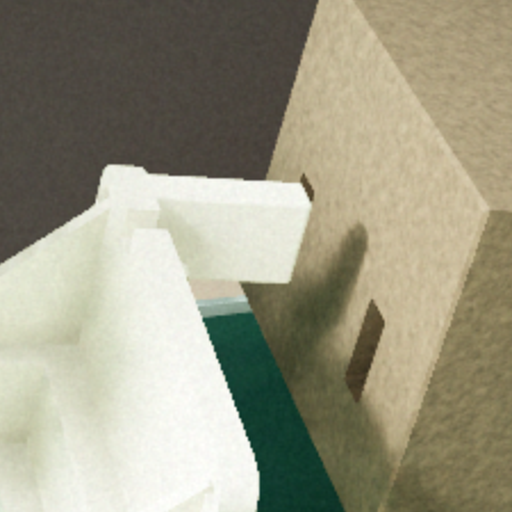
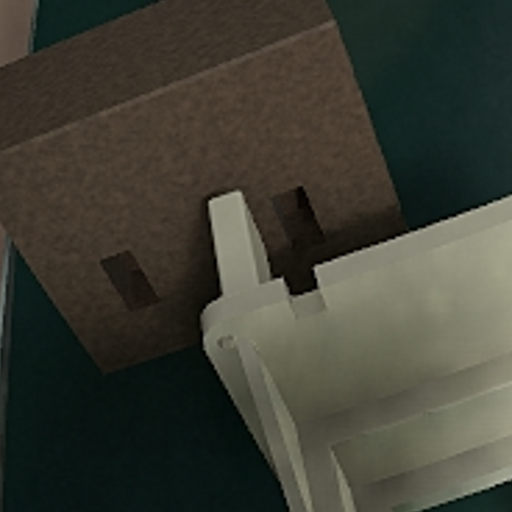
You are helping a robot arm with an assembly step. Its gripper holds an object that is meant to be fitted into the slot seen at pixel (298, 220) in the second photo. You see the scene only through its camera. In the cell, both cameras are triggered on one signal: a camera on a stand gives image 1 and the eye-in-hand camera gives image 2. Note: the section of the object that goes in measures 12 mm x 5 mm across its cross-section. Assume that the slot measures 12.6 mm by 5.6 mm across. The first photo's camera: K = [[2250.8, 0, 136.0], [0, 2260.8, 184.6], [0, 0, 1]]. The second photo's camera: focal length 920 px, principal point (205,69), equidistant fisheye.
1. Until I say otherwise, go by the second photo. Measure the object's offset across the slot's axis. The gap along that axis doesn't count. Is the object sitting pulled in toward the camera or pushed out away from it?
Pulled in toward the camera, 10 mm.
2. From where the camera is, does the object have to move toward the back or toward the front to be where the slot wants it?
back
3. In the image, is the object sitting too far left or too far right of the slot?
Left
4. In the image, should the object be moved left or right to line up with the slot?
Right
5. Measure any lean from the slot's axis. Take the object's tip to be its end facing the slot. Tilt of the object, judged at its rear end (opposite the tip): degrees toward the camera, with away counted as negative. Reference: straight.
-1.8°
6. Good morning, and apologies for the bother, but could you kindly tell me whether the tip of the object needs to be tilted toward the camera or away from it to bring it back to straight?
Away
